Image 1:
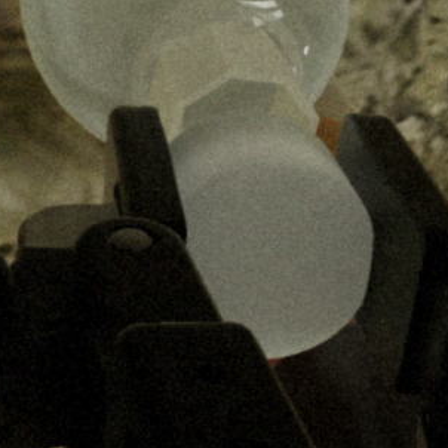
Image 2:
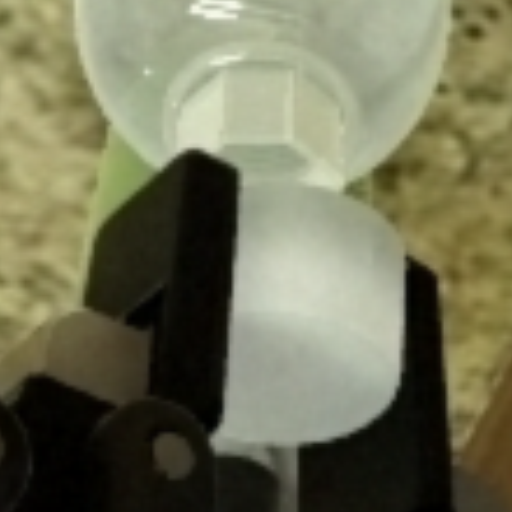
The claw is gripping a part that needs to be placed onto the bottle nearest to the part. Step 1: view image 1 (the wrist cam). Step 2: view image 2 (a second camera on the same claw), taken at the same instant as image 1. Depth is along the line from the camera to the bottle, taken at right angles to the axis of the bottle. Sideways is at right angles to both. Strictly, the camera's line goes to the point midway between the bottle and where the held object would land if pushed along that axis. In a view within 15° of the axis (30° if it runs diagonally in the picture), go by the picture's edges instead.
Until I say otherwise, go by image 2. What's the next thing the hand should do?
Tilt the part's back end 3 degrees right and 12 degrees towards the camera, pivoting on its leading end. Move the part 4.1 mm left and 1.7 mm away from the camera. Then slide it straight on.

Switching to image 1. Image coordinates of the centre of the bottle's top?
(241, 137)

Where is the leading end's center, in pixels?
(242, 206)

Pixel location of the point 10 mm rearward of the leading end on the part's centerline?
(255, 236)

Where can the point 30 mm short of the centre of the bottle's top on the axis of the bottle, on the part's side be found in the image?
(294, 260)

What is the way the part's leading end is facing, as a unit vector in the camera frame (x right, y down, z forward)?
[0.02, -0.30, 0.96]

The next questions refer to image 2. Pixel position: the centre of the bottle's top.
(258, 202)

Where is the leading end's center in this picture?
(289, 256)

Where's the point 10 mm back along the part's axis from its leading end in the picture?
(282, 323)

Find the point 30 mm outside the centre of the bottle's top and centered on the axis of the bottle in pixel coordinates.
(251, 367)

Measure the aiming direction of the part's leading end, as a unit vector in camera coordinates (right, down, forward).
[-0.02, -0.74, 0.68]

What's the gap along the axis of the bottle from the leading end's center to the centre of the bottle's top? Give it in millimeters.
12.6 mm

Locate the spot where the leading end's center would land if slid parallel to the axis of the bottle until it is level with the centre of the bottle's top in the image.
(290, 193)

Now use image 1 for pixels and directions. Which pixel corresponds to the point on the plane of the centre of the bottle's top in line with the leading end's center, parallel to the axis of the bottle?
(223, 159)

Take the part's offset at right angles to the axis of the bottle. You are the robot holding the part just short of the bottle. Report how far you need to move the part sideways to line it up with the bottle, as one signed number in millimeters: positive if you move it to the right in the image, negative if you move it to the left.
+3.7 mm

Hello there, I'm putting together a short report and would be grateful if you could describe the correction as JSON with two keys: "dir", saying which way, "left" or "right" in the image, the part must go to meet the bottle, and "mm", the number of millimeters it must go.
{"dir": "right", "mm": 3.7}
